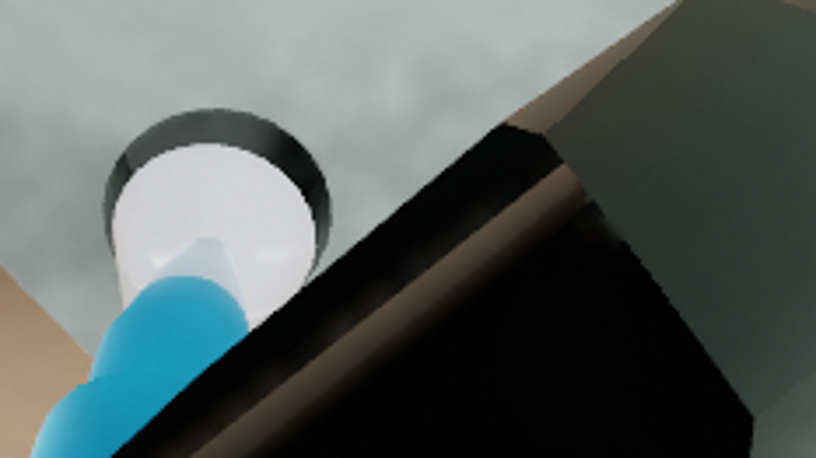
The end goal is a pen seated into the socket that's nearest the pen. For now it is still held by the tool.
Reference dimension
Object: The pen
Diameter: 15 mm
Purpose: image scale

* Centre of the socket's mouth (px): [217, 214]
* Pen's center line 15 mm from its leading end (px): [189, 321]
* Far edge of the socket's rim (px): [204, 316]
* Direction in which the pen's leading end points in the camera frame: [0.17, -0.48, 0.86]
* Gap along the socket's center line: 2.2 mm
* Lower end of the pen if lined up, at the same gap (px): [215, 226]
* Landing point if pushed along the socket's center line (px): [218, 211]

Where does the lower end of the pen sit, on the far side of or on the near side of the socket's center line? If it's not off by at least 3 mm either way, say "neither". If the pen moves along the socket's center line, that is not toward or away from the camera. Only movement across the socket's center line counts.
neither

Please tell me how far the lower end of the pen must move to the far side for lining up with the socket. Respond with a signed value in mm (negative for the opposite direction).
0.3

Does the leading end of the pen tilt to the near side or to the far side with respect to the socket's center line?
Near side

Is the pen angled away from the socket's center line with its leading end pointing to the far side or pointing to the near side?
Near side

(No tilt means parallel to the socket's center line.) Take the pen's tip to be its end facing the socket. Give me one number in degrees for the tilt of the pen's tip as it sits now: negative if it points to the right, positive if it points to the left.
-4°

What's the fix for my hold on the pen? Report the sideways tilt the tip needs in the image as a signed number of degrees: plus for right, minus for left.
-4°
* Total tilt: 6°
